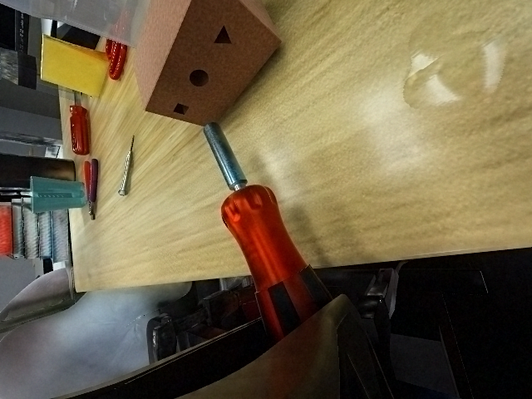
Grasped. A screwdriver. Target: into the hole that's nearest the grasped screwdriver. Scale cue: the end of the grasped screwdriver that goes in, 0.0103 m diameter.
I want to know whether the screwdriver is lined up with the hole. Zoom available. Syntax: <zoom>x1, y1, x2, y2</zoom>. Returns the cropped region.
<zoom>120, 30, 290, 200</zoom>
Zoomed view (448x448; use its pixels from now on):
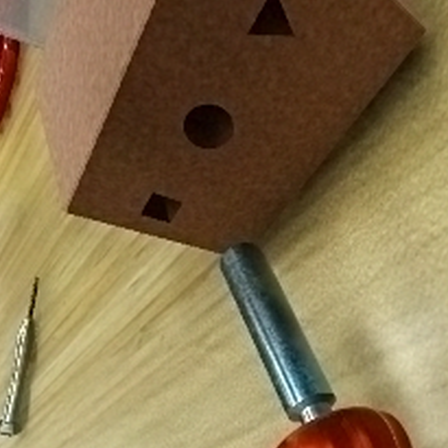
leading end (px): (241,259)
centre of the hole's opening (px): (209,127)
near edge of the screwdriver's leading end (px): (235,242)
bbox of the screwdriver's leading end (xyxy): [218, 240, 264, 276]
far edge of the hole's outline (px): (215,148)
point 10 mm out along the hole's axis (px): (220,161)
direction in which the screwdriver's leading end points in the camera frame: [-0.43, -0.85, 0.30]
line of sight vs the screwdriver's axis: 47.8°
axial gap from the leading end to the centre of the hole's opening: 33.9 mm
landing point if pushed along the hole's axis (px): (202,141)
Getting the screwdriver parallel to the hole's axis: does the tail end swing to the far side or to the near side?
far side
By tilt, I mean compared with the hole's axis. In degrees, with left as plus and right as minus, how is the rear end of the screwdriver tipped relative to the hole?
-5.7°
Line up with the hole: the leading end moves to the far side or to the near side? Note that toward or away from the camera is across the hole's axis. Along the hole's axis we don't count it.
near side
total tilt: 7.7°
